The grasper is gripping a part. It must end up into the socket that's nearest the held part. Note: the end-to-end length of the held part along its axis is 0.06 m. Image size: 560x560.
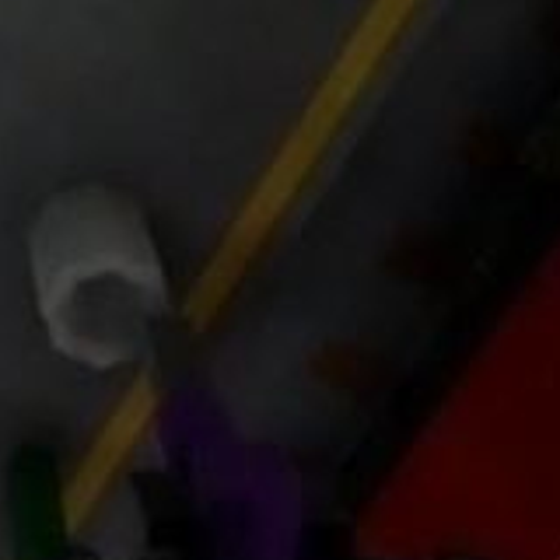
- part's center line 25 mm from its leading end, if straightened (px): (193, 424)
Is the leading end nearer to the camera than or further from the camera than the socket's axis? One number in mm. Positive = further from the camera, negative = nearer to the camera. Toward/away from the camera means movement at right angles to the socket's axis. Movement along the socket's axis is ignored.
4.6
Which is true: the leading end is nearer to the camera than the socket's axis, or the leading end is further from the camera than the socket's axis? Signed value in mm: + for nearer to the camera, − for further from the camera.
-4.6
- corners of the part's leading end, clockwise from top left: (143, 310), (183, 309), (181, 343), (142, 344)
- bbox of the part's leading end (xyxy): [142, 309, 183, 344]
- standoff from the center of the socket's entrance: 1.8 mm
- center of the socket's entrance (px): (107, 311)
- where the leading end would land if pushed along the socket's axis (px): (161, 321)
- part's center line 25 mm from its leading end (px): (192, 424)
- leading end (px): (162, 327)
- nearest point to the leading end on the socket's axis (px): (109, 316)
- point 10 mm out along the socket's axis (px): (116, 346)
